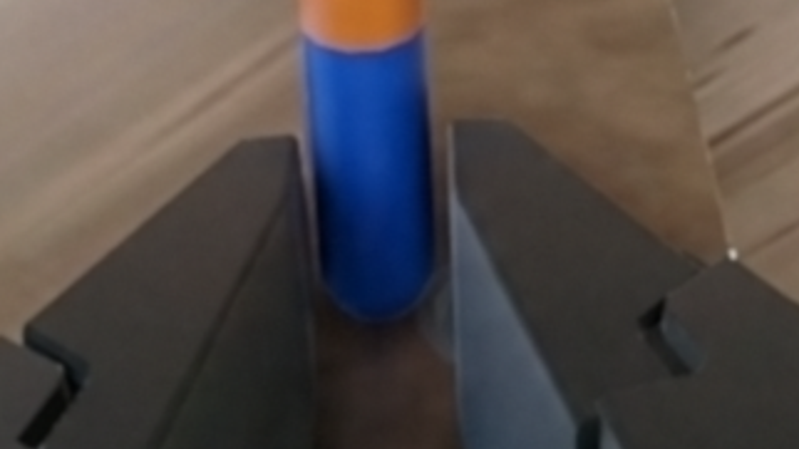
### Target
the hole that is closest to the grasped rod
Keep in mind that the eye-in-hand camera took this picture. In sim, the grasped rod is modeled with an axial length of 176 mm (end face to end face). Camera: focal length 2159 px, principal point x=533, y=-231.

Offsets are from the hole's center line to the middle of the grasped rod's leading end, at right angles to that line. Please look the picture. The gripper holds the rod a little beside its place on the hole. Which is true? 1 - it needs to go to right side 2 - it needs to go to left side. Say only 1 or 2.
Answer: 1
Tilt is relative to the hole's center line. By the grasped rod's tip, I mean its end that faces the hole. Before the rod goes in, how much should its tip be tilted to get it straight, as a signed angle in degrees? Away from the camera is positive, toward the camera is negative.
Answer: +5°
